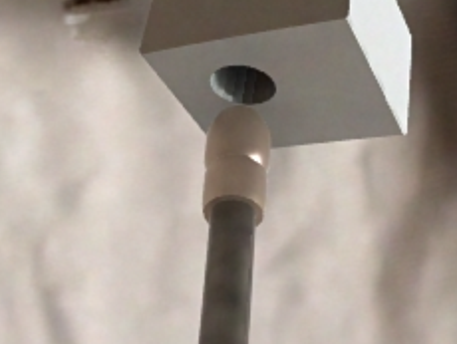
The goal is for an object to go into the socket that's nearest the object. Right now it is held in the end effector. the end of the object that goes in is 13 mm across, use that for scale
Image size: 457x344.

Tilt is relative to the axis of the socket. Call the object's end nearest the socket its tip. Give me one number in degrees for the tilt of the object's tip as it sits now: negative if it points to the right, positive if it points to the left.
+4°
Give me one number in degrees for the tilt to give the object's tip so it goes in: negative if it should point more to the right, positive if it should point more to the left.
-4°
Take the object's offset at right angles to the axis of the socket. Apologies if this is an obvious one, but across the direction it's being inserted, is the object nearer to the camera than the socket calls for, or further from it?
further
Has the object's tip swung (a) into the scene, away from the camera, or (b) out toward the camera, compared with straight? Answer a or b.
a
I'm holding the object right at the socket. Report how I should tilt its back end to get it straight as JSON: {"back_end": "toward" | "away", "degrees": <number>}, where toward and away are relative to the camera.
{"back_end": "away", "degrees": 11}
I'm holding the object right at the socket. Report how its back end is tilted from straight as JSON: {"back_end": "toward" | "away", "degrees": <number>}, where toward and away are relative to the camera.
{"back_end": "toward", "degrees": 11}
